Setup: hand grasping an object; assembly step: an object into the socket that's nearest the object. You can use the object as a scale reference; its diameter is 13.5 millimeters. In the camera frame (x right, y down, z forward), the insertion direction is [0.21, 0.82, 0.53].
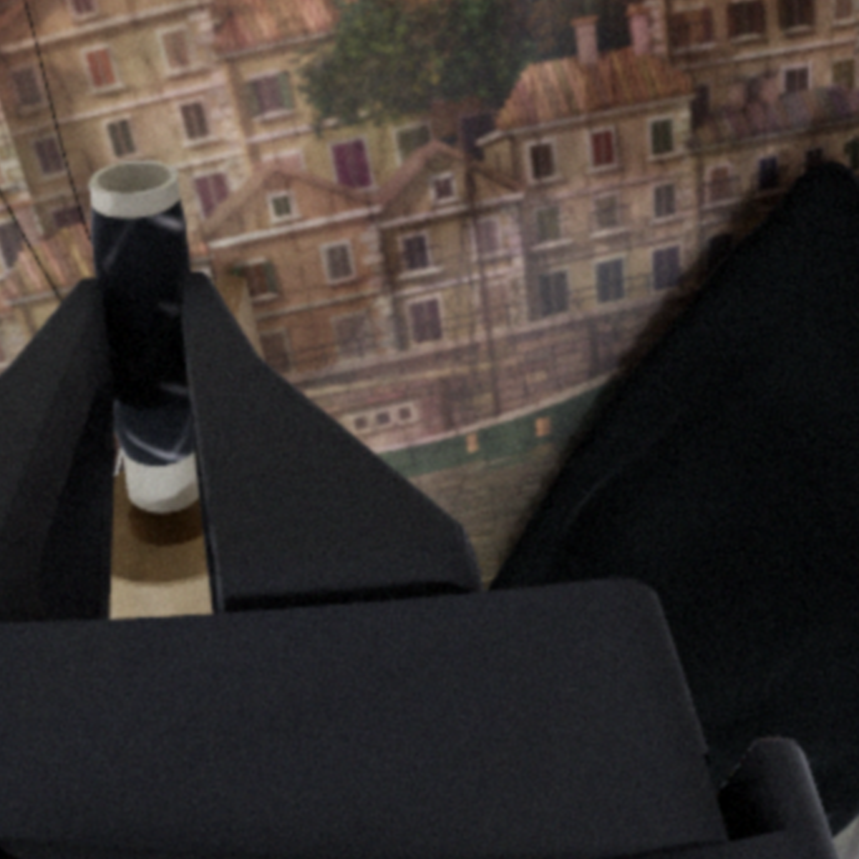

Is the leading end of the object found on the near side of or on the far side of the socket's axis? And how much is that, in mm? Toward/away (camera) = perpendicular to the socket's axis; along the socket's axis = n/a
far side, 2.0 mm
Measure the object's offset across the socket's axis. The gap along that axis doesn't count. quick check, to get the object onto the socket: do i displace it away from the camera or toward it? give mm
toward the camera, 2.0 mm
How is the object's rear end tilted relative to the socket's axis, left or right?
right
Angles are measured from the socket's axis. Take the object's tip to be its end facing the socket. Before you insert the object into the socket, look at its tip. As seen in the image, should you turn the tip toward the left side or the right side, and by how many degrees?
The right side, 9 degrees
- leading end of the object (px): [165, 488]
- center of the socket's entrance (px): [175, 511]
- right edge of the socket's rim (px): [223, 495]
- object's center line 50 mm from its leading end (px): [135, 192]
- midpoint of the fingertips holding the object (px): [146, 309]
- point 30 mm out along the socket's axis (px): [126, 353]
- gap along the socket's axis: 3.4 mm
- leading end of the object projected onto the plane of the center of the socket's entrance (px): [170, 504]
